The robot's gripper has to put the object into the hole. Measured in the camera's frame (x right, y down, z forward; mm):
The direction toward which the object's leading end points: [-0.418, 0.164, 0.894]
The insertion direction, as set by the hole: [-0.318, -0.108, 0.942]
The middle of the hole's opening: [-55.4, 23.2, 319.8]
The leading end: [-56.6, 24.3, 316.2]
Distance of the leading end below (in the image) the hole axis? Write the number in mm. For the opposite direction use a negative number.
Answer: 0.6
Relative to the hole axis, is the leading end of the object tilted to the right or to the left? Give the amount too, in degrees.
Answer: 7° left
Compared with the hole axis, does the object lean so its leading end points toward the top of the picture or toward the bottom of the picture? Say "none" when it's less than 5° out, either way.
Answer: down
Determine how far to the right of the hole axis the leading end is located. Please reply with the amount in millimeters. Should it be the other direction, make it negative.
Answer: -2.3
